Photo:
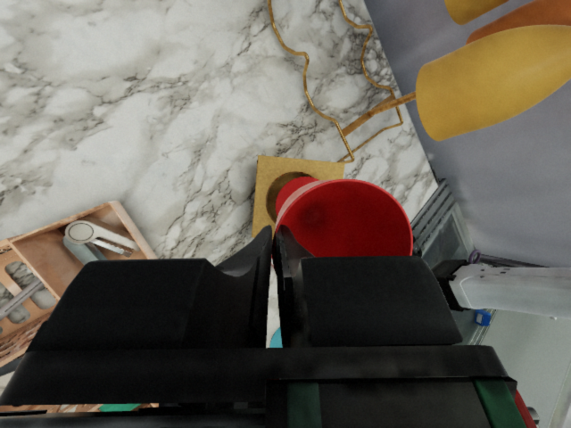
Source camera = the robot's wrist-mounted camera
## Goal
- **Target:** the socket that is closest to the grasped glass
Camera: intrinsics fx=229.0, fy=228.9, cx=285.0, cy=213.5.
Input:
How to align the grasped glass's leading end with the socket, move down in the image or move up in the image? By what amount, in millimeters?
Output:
up, 5.1 mm

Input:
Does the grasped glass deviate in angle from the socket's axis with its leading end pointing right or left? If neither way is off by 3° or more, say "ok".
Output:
left

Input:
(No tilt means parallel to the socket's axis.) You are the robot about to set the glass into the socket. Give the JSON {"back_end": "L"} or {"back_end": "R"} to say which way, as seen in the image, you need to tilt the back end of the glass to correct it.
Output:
{"back_end": "L"}

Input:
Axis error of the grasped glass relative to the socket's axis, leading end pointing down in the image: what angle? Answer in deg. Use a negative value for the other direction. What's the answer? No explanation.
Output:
-5

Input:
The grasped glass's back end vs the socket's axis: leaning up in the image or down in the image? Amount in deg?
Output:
down, 5°

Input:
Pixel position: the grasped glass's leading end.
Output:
[304, 206]

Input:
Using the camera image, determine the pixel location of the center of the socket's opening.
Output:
[295, 201]

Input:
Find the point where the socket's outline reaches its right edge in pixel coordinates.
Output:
[325, 201]

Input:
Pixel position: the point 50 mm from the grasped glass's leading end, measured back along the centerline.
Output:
[311, 213]

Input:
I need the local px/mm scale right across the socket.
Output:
0.7

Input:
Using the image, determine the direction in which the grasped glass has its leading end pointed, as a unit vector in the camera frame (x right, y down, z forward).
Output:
[-0.06, -0.19, 0.98]

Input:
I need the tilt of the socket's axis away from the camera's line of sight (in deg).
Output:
3°

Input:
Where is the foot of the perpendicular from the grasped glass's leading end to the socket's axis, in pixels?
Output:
[295, 202]

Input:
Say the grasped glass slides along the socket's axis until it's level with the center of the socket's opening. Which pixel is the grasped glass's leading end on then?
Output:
[304, 205]
